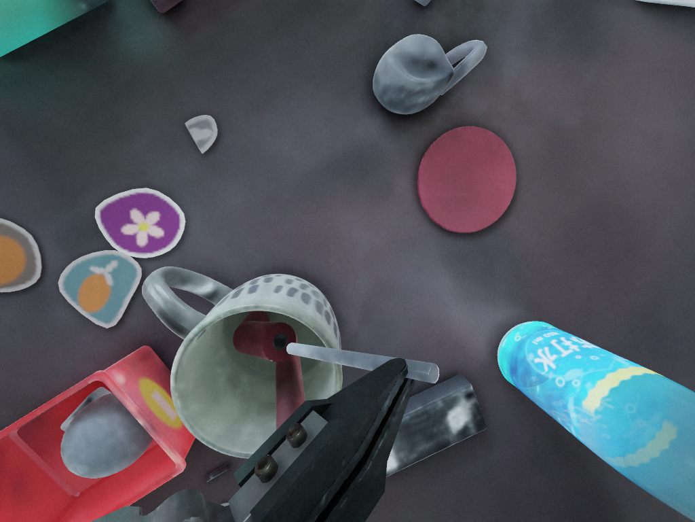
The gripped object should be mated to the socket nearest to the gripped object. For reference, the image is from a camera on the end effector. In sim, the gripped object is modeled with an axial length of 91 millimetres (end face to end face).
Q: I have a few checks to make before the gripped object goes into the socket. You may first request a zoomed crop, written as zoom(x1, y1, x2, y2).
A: zoom(240, 290, 340, 390)
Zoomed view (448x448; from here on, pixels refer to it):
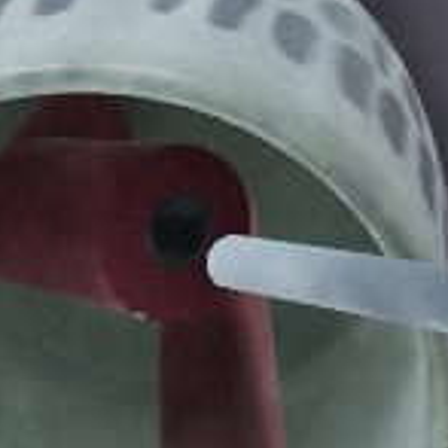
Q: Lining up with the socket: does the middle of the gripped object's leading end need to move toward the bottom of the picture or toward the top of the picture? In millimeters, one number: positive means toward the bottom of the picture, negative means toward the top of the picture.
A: -3
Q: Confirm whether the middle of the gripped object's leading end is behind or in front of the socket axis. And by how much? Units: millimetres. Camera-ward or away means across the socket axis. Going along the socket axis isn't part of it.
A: 3 mm in front
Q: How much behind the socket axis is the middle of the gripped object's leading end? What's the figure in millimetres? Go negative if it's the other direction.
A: -3
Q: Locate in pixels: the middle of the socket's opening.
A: (179,231)
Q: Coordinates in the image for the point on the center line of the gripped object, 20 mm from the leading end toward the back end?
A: (318,276)
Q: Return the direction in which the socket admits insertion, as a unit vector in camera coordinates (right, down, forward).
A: [-0.70, 0.13, 0.70]
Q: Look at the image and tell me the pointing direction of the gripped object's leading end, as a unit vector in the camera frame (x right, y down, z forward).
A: [-0.68, 0.13, 0.72]
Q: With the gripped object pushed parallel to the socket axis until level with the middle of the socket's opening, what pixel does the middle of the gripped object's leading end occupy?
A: (158,249)
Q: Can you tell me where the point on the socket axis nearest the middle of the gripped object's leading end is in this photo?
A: (247,240)
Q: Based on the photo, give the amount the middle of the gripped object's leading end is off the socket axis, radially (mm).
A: 4
